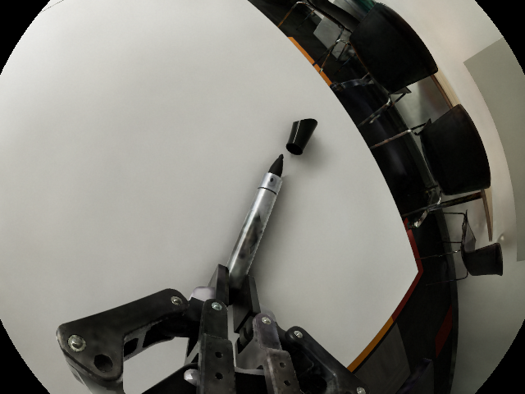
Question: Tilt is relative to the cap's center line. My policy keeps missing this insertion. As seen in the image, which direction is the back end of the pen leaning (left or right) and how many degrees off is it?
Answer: Right, 5 degrees
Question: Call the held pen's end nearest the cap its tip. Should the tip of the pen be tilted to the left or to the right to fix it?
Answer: The tip should be tilted to the right.
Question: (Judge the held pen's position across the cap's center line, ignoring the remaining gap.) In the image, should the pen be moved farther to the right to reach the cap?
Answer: Yes
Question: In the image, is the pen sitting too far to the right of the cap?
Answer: No
